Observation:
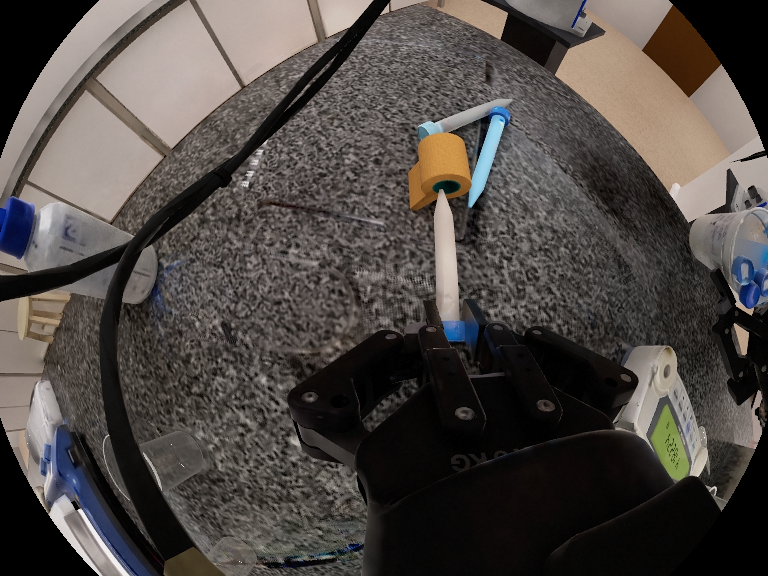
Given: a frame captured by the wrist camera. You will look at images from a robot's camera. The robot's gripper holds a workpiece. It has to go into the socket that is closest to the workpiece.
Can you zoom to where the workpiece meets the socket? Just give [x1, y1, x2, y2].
[400, 160, 500, 260]
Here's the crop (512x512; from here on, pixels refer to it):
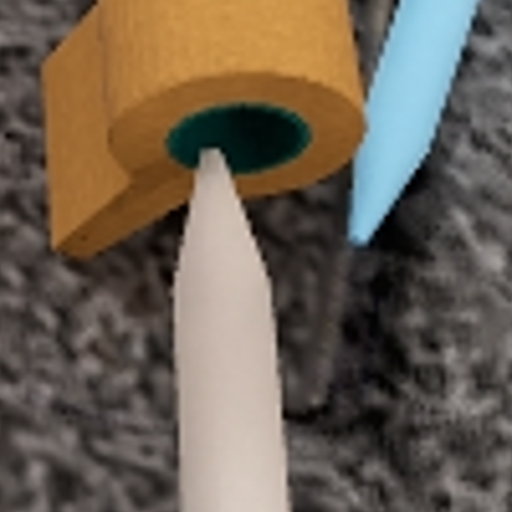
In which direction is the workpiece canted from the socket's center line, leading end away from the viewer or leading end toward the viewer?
Away
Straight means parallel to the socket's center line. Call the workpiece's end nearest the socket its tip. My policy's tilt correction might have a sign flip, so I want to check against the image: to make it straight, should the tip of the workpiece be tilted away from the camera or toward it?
The tip should be tilted toward the camera.
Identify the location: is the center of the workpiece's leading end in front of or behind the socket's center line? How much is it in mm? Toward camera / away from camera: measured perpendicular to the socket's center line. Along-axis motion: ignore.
0 mm
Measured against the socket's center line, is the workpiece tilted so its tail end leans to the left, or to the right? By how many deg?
Left, 1°
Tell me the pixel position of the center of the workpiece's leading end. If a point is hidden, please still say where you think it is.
(211, 155)
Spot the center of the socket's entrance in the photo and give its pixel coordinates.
(238, 140)
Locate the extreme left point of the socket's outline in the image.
(174, 145)
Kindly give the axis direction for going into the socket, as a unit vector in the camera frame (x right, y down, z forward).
[-0.01, -0.99, 0.16]
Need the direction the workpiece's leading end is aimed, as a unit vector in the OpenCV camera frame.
[0.02, -0.97, 0.25]
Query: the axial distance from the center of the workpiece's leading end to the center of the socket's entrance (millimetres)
2 mm
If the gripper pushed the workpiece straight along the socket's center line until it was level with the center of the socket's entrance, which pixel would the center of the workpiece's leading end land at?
(209, 144)
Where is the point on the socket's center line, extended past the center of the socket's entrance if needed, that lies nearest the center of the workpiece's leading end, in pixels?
(239, 151)
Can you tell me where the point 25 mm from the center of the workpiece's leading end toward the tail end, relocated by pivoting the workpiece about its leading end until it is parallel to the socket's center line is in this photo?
(226, 316)
